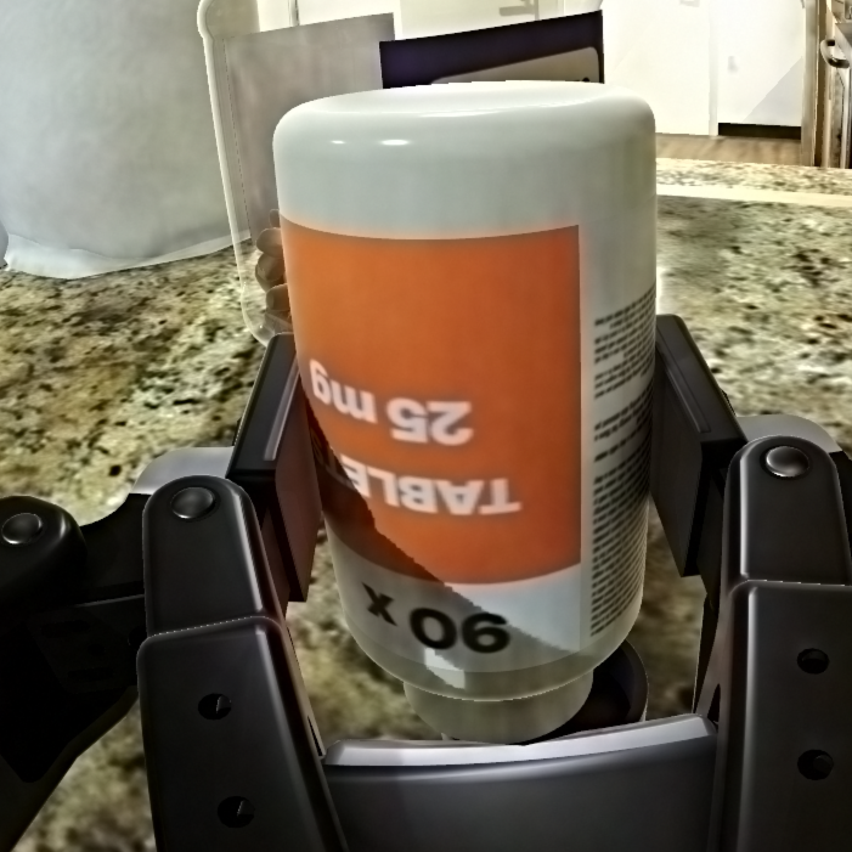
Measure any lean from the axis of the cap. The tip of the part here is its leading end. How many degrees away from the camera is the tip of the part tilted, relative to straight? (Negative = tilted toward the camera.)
-5°
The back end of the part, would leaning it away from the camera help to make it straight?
No
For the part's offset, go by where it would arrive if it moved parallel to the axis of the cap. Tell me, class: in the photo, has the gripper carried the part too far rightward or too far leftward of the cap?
It has carried it too far leftward.
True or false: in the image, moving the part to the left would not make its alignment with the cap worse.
False
